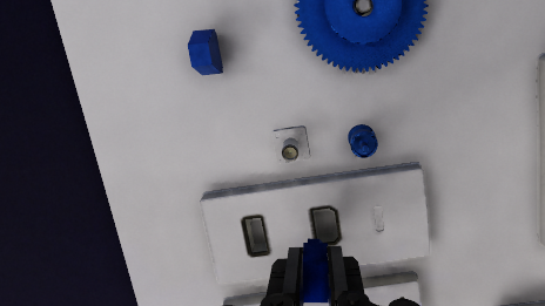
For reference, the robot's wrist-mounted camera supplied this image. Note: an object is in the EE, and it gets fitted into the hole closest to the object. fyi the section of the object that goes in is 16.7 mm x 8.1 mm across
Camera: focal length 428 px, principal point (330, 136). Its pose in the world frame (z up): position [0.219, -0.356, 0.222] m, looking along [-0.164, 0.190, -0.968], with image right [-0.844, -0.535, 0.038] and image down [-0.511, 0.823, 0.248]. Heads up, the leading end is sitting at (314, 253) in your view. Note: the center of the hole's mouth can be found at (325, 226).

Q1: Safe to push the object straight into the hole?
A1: Not yet. Turn the object 10 degrees anticlockwise, as seen from its back end. Move the object 6.2 mm to the right and 9.1 mm nearer to the camera. Then slide it straight in.
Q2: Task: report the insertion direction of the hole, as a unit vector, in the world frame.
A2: [0.00, 0.00, -1.00]
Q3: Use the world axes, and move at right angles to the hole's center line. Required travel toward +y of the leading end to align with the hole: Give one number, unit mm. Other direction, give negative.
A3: -11.0
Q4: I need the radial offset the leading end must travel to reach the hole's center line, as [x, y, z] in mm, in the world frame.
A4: [-0.1, -11.0, 0.0]
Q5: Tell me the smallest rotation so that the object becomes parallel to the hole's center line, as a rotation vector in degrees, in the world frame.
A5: [0, 1, 0]
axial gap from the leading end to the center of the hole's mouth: 11.3 mm
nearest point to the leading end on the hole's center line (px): (326, 236)
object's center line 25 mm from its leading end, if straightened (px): (315, 281)
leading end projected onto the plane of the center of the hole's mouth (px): (314, 242)
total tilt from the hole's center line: 1 degree
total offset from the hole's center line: 11.0 mm
